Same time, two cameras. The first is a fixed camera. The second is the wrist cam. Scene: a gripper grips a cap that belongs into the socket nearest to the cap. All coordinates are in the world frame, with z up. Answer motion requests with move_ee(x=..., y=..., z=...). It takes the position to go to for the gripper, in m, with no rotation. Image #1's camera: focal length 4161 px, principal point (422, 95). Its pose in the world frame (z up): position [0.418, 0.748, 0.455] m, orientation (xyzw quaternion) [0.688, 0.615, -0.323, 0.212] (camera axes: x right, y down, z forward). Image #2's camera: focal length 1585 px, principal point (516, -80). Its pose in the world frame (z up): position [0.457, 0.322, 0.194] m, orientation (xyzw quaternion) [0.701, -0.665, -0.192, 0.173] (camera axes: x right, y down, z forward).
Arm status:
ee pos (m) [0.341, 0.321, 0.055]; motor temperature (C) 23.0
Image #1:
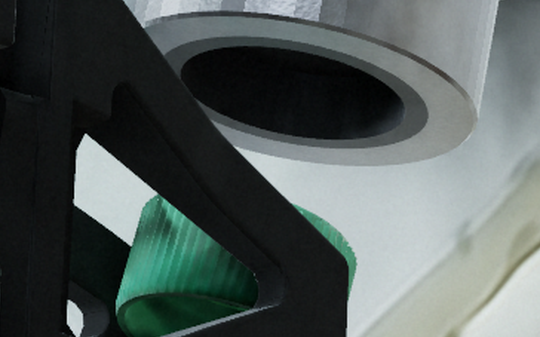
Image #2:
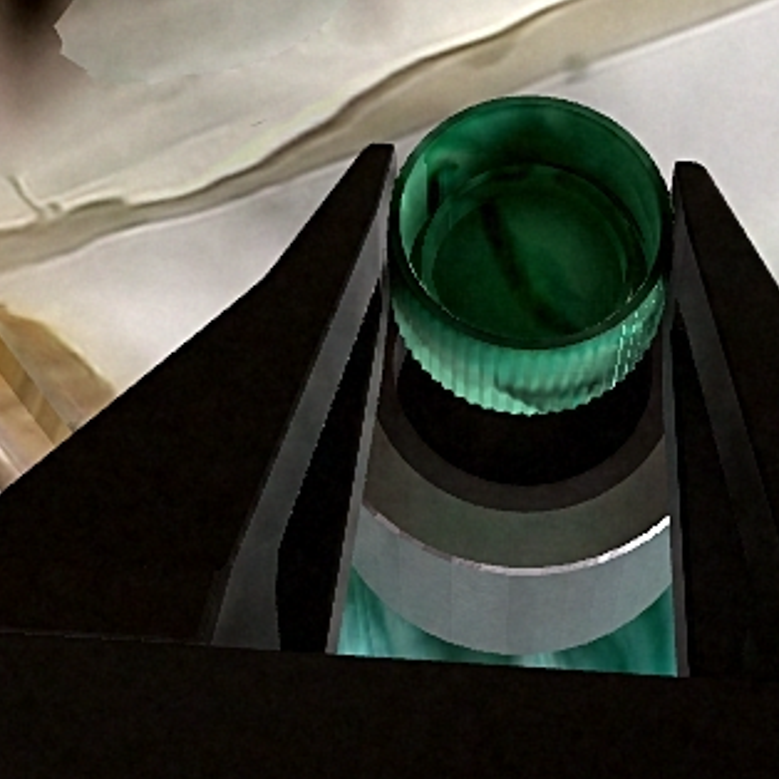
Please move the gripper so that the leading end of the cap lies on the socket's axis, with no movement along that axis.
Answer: move_ee(x=0.342, y=0.321, z=0.052)

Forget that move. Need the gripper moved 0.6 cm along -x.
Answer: move_ee(x=0.335, y=0.321, z=0.055)
